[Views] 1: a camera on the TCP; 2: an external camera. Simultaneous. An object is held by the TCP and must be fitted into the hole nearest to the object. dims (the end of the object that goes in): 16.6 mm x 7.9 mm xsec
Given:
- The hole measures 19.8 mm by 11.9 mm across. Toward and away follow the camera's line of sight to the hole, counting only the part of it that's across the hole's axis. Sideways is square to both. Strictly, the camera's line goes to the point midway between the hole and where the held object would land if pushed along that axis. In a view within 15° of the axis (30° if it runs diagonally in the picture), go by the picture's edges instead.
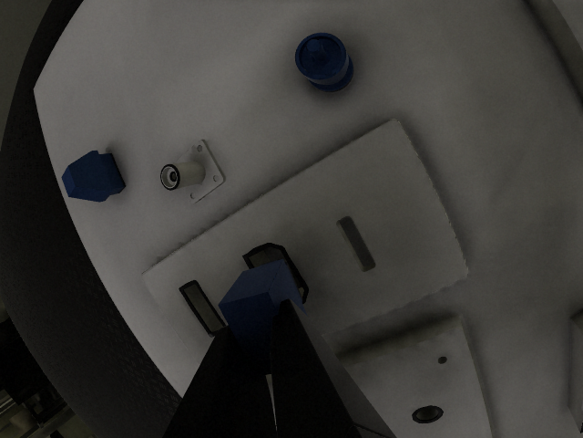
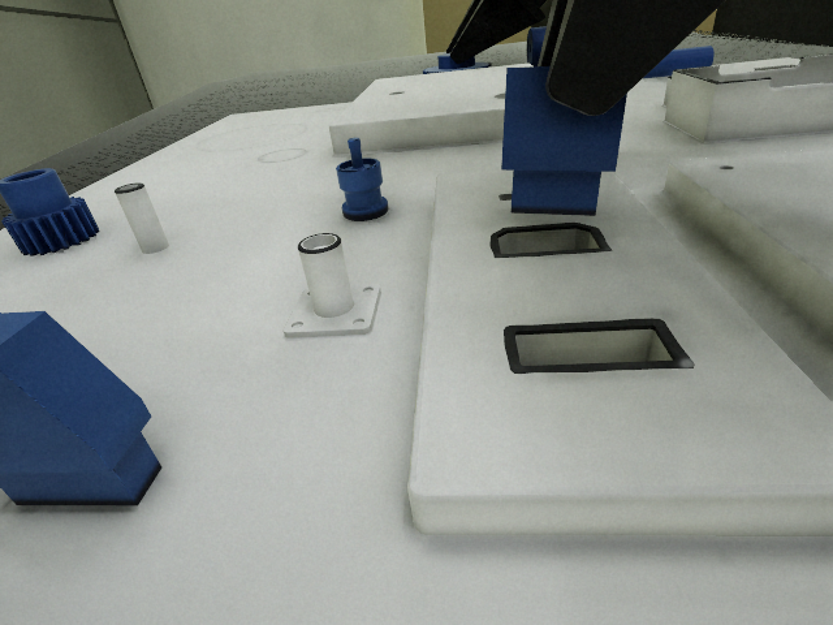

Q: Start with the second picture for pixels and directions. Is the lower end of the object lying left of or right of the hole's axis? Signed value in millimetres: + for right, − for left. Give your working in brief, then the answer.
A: Leading end at (552, 210), hole at (545, 238)
Gap along the axis ≈ 5.0 mm
Pushed straight in, it lands at (550, 232)
Its miss has a component of 4.5 px right
Scale that way ≈ 4.87 px/mm
Offset = 4.5 / 4.87 = 0.9 mm
Answer: 0.9
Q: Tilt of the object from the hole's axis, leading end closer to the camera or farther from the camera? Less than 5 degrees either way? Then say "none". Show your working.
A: If it were straight, the object would be seen about 69° from end-on
It's seen about 78° from end-on
Its rear end leans 78 - 69 = 9° farther from the camera, so its leading end points closer to the camera
Answer: Closer
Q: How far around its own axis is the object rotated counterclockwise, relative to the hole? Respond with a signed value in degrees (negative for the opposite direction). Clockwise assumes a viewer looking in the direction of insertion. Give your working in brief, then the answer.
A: Across its leading end, its midline runs from (511, 208) to (593, 211)
Matched to the hole, that would run from (512, 210) to (592, 209)
So it's rolled about 10° clockwise
Answer: -10
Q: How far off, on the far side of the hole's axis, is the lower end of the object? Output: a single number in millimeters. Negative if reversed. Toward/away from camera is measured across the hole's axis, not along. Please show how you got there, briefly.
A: The second picture: leading end at (552, 210), hole at (545, 238)
The first picture: leading end at (283, 284), hole at (277, 277)
Let g be the gap along the axis, d the offset away from the second picture's camera, and s the offset to the right in the second picture
s ≈ 0.9 mm
In the second picture it looks 6.0 mm out along the axis: 0.91 g + 0.42 d = 6.0
In the first picture it looks 0.7 mm out along the axis: 0.54 g - 0.7 d + 0.46 s = 0.7
Solving: g = 5.0 mm, d = 3.4 mm
Answer: 3.4
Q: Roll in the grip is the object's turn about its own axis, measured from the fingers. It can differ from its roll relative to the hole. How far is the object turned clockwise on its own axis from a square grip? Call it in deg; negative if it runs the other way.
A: 9
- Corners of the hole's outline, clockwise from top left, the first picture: (247, 258), (276, 243), (308, 296), (278, 308)
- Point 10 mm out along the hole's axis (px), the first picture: (265, 291)
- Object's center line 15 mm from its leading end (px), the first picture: (272, 311)
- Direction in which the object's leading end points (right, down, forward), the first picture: [0.14, -0.23, 0.96]
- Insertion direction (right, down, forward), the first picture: [0.30, -0.24, 0.92]
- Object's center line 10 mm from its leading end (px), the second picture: (557, 160)
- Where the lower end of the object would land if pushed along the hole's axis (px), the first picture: (288, 277)
